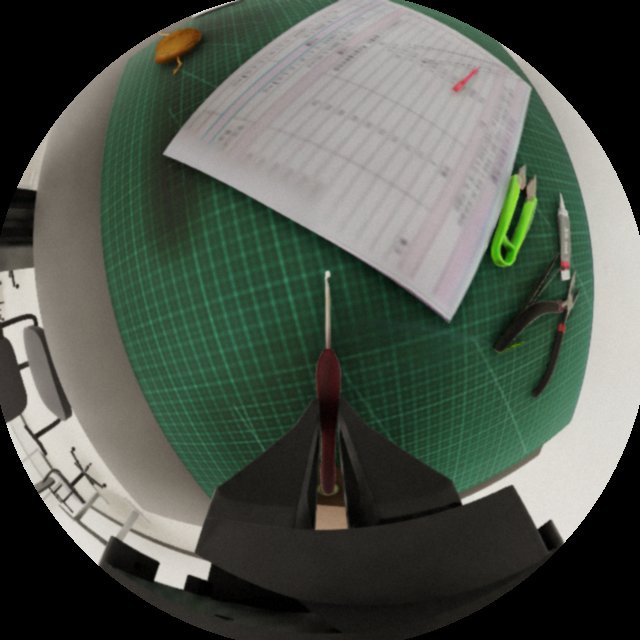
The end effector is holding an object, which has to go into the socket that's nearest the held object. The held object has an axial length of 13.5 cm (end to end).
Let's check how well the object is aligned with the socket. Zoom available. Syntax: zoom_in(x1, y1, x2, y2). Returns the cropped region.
zoom_in(290, 450, 390, 550)
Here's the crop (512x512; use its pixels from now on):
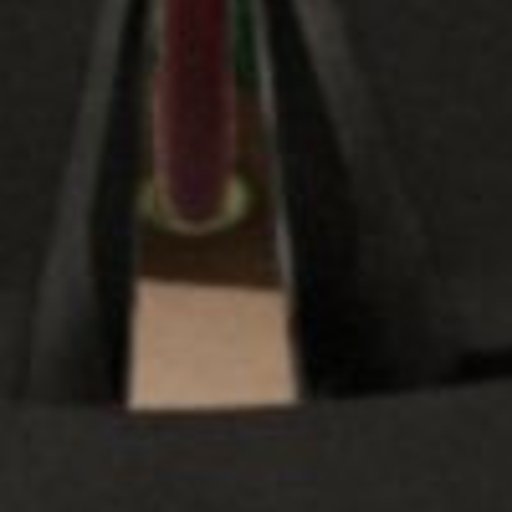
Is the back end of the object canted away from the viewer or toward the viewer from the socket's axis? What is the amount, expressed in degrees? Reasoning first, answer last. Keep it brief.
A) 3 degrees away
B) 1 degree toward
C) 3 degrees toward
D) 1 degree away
Leading end at [194, 218]
30 mm back along its center line: [196, 64]
If it were straight, that would be at [198, 74]
The difference has a component of 10.9 px away from the viewer
At about 6.22 px/mm, that's 10.9 / 6.22 = 1.8 mm
Its back end leans asin(1.8 / 30) = 3° that way, so its leading end points toward the viewer
Final answer: A
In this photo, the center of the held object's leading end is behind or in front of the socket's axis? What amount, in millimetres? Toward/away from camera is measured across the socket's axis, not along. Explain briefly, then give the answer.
Leading end at [194, 218], socket at [194, 198]
Gap along the axis ≈ 2.9 mm
Pushed straight in, it lands at [194, 229]
Its miss has a component of 31.2 px toward the viewer
Scale that way ≈ 5.75 px/mm
Offset = 31.2 / 5.75 = 5.4 mm
Final answer: In front, 5.4 mm
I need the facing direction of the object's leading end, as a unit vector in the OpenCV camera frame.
[0.01, 0.99, 0.15]
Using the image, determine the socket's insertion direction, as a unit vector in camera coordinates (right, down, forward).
[0.01, 0.98, 0.21]
